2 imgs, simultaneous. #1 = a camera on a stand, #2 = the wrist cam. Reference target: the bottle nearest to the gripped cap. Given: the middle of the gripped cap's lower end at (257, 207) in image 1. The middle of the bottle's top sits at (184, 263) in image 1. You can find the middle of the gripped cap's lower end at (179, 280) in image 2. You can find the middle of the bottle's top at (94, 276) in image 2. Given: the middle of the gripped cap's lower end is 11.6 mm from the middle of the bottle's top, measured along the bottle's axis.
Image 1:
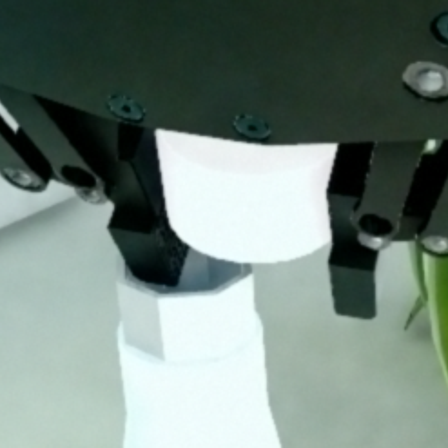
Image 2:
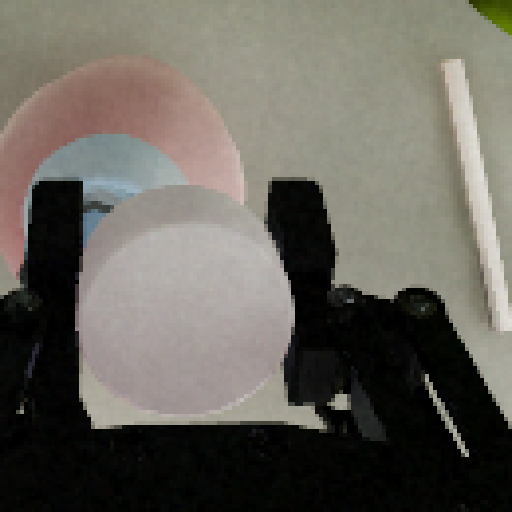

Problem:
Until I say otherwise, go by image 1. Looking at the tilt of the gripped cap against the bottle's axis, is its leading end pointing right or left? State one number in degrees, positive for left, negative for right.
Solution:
-1

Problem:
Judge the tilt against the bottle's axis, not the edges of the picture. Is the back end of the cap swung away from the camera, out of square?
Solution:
No

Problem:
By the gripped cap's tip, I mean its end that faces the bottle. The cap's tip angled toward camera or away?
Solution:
away

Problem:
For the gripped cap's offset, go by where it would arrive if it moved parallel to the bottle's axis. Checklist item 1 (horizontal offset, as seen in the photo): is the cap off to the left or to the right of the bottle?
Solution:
Right

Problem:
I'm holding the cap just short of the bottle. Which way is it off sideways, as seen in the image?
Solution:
Right.
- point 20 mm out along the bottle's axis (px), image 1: (173, 156)
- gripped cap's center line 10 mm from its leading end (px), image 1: (255, 157)
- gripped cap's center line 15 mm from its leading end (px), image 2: (185, 321)
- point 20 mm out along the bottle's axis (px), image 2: (87, 305)
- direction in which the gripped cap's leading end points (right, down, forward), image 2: [-0.04, -0.18, 0.98]
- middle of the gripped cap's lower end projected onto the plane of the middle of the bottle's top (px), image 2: (178, 264)
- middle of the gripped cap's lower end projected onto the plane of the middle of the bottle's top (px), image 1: (260, 267)
